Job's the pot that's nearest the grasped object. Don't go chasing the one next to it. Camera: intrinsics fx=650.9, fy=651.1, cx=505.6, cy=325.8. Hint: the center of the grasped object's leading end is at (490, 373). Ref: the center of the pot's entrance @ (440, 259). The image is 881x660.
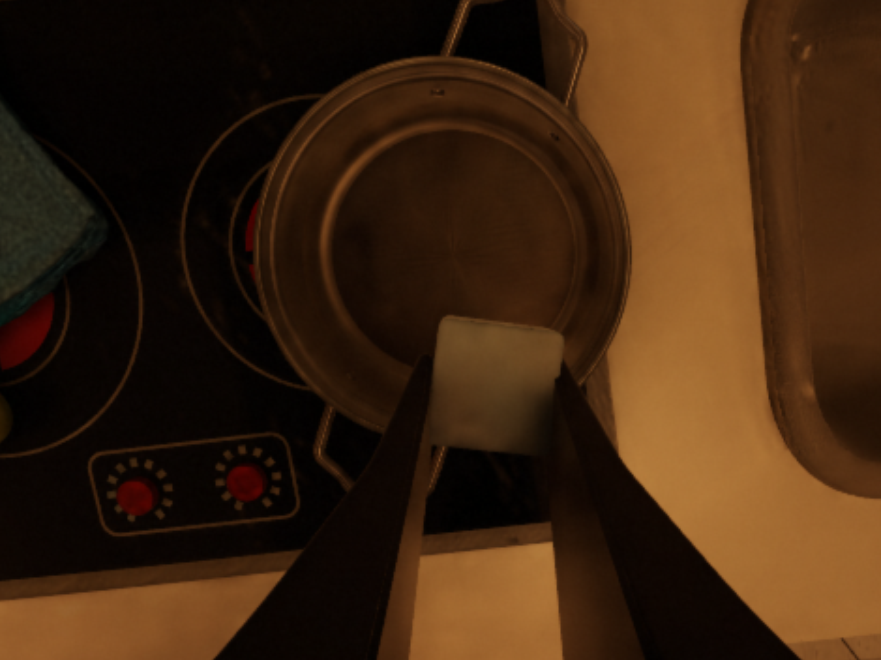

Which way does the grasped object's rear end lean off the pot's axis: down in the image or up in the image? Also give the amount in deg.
5° up
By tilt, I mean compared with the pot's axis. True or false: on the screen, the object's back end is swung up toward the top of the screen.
True
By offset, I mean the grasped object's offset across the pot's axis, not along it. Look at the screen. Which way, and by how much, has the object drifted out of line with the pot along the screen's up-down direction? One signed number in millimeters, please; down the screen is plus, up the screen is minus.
+24.5 mm
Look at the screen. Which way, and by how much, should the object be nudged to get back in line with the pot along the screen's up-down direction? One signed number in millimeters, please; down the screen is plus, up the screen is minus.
-24.5 mm
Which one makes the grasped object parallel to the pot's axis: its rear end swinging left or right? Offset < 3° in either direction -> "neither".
left
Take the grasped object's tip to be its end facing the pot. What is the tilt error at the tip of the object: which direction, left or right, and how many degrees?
Left, 5°
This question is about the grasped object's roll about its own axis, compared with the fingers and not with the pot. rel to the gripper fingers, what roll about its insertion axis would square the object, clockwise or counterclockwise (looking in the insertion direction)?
counterclockwise
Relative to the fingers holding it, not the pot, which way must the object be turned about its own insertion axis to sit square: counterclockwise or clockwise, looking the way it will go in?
Counterclockwise
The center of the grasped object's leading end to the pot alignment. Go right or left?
left
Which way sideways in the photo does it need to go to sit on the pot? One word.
left
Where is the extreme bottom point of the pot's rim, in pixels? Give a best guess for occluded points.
(442, 439)
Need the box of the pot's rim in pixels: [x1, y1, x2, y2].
[259, 64, 622, 437]
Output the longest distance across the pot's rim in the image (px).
377
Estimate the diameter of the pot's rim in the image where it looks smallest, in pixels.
362
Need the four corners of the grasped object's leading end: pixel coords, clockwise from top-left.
(442, 314), (550, 327), (537, 431), (429, 419)
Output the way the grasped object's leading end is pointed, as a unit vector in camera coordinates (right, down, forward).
[-0.07, -0.06, 1.00]
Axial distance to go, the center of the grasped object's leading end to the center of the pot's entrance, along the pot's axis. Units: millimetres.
Unclear when looking along the axis: probably 23 to 42 mm. A side view would settle it.
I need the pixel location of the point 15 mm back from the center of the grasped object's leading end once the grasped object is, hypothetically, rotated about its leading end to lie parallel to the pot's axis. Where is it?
(486, 389)
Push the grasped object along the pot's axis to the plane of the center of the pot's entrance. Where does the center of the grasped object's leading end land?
(495, 351)
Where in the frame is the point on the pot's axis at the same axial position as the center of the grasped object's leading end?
(424, 264)
